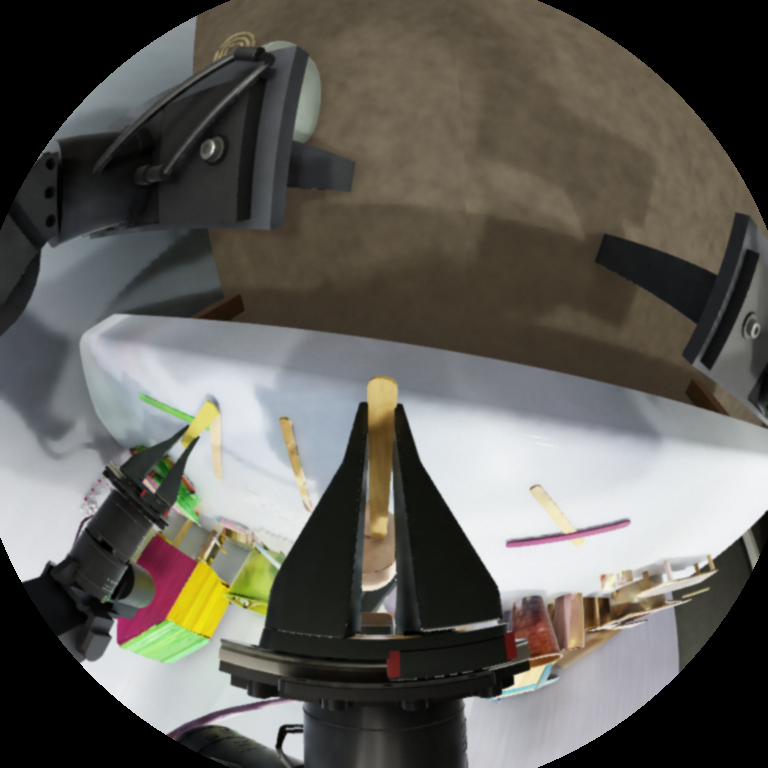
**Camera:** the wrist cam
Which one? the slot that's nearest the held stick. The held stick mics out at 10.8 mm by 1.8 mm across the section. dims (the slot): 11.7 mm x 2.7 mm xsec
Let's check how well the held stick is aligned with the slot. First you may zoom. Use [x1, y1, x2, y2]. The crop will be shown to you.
[330, 470, 430, 570]
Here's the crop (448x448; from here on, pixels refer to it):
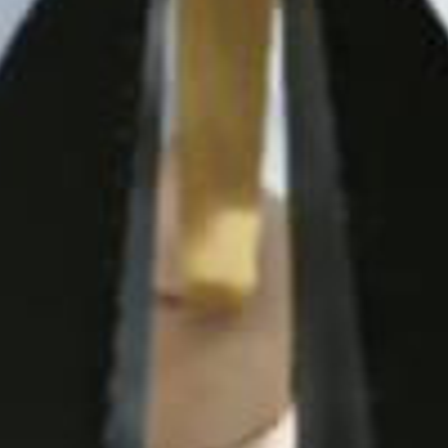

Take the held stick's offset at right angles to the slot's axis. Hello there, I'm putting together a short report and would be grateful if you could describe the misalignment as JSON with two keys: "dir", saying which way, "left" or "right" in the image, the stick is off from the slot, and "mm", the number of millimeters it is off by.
{"dir": "right", "mm": 8.6}

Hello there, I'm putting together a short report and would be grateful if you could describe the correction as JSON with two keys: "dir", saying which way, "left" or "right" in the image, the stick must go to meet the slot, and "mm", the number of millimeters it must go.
{"dir": "left", "mm": 8.6}

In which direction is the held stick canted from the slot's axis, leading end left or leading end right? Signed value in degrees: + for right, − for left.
1.5

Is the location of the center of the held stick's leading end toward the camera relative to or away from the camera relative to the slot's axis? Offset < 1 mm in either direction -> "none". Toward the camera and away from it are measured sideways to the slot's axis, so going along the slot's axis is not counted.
toward

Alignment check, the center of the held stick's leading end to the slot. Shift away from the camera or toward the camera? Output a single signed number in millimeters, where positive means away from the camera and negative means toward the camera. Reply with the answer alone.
2.4

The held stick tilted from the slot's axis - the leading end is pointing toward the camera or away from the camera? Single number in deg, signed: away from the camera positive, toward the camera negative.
0.3

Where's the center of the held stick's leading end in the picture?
(215, 310)

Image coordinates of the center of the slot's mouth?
(162, 299)

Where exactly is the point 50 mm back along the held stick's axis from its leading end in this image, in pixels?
(220, 162)

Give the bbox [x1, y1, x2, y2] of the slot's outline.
[124, 282, 199, 315]

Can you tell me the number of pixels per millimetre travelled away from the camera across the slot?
5.5

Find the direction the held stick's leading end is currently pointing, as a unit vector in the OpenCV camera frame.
[-0.03, 0.81, 0.59]

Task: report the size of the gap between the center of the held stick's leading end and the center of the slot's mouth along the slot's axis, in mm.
2.0 mm

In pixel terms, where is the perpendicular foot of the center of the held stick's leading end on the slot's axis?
(162, 294)

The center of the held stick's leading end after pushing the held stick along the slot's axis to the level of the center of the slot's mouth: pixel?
(215, 315)

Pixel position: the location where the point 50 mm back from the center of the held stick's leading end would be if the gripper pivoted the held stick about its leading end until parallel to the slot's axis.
(230, 161)
